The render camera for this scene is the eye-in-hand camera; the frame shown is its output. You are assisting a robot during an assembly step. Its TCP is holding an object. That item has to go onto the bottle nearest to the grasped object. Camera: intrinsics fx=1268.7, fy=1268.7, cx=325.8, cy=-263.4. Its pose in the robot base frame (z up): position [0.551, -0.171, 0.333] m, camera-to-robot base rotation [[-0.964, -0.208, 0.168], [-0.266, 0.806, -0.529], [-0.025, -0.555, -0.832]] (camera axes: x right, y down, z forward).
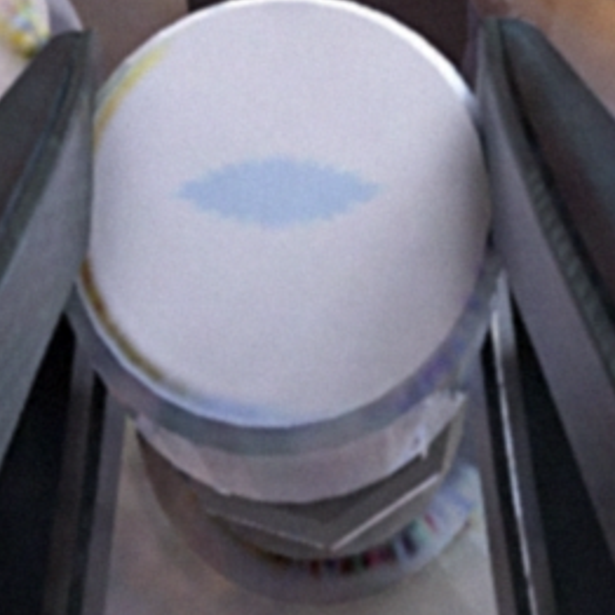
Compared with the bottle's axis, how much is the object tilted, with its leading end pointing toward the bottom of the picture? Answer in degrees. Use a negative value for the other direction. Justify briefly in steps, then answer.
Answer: Leading end at (293, 273)
10 mm back along its center line: (285, 232)
If it were straight, that would be at (287, 245)
The difference has a component of 13.2 px toward the top of the picture
At about 14.75 px/mm, that's 13.2 / 14.75 = 0.9 mm
Its back end leans asin(0.9 / 10) = 5° that way, so its leading end points toward the bottom of the picture
Answer: 5
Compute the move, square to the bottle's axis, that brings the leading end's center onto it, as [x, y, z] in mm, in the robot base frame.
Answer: [-2.4, 4.5, 0.0]
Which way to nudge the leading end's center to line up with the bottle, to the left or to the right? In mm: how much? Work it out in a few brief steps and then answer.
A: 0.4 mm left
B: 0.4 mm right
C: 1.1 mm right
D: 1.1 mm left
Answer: Leading end at (293, 273), bottle at (310, 355)
Gap along the axis ≈ 5.9 mm
Pushed straight on, it lands at (297, 288)
Its miss has a component of 13.6 px to the left
Scale that way ≈ 12.42 px/mm
Offset = 13.6 / 12.42 = 1.1 mm
Answer: C
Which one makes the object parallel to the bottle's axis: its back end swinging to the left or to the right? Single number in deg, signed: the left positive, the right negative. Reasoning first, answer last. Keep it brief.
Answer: Leading end at (293, 273)
10 mm back along its center line: (285, 232)
If it were straight, that would be at (287, 245)
The difference has a component of 2.0 px to the left
At about 14.01 px/mm, that's 2.0 / 14.01 = 0.1 mm
Its back end leans asin(0.1 / 10) = 1° that way, so its leading end points to the right
Answer: -1
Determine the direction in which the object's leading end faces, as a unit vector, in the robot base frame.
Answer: [-0.04, 0.08, -1.00]
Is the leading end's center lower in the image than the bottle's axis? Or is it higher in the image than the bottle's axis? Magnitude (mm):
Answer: Higher, 5.0 mm
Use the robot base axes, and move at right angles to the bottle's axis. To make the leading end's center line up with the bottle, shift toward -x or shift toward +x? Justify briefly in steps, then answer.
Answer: Move to the right ≈ 1.1 mm, along [-0.96, -0.27, 0.00]
Move toward the bottom of the picture ≈ 5.0 mm, along [-0.27, 0.96, 0.00]
x: 1.1 × -0.96 + 5.0 × -0.27 = -2.4 mm
Answer: -x
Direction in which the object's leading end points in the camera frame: [0.04, 0.63, 0.78]
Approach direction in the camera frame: [0.02, 0.55, 0.83]
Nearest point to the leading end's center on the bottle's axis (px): (307, 343)
